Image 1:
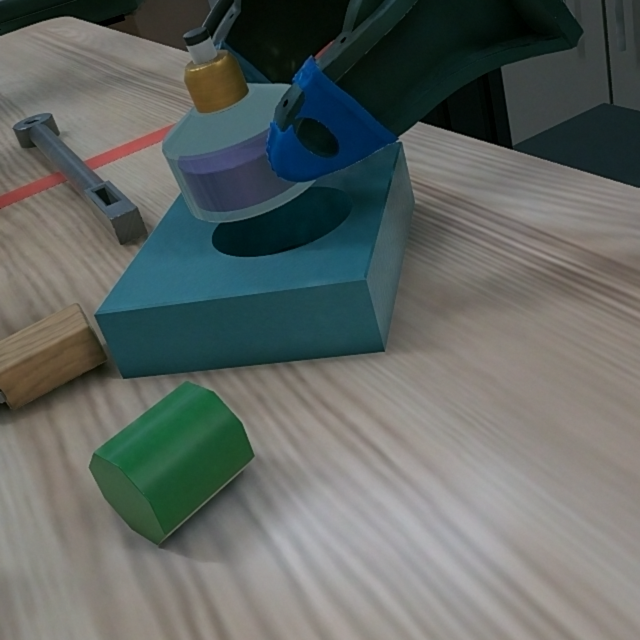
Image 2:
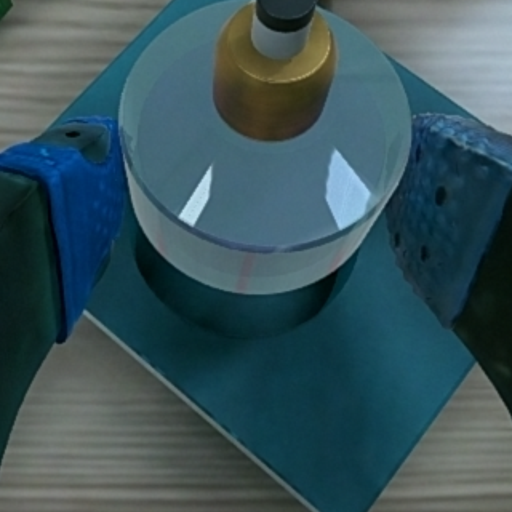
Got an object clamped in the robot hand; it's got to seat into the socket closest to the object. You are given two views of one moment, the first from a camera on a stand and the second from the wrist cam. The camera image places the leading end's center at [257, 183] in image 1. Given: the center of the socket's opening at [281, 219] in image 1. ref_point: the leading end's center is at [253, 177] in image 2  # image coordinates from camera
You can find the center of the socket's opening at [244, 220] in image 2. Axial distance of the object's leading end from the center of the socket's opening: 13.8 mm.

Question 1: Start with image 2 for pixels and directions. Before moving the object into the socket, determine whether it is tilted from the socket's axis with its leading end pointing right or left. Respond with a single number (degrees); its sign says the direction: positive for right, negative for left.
1.8

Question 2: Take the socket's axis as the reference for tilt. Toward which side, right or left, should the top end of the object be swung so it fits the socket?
right

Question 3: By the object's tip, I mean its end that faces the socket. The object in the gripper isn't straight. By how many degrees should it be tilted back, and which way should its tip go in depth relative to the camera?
5.0°, tip away from the camera

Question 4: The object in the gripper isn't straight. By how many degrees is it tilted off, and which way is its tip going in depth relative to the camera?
5.0°, tip toward the camera

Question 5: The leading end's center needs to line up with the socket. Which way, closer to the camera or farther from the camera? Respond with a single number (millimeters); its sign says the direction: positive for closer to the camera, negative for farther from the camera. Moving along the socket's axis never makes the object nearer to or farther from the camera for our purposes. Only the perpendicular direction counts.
3.8
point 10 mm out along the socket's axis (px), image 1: [272, 190]
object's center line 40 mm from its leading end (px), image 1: [205, 59]
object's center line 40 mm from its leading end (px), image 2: [279, 36]
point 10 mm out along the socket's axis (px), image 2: [248, 204]
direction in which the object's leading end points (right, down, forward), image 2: [0.01, 0.36, 0.93]
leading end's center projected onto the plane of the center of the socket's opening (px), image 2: [246, 202]
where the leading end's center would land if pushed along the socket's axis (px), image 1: [270, 224]

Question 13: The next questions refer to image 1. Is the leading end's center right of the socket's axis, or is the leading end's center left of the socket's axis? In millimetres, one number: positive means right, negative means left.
-3.7

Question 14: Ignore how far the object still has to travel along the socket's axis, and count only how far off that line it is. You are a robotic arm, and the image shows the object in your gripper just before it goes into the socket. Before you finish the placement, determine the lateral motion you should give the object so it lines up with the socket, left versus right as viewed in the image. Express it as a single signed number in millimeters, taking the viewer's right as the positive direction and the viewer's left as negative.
+3.7 mm

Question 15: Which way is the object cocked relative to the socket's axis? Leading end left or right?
right

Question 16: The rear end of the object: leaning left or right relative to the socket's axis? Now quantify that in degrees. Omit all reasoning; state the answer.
left, 4.8 degrees
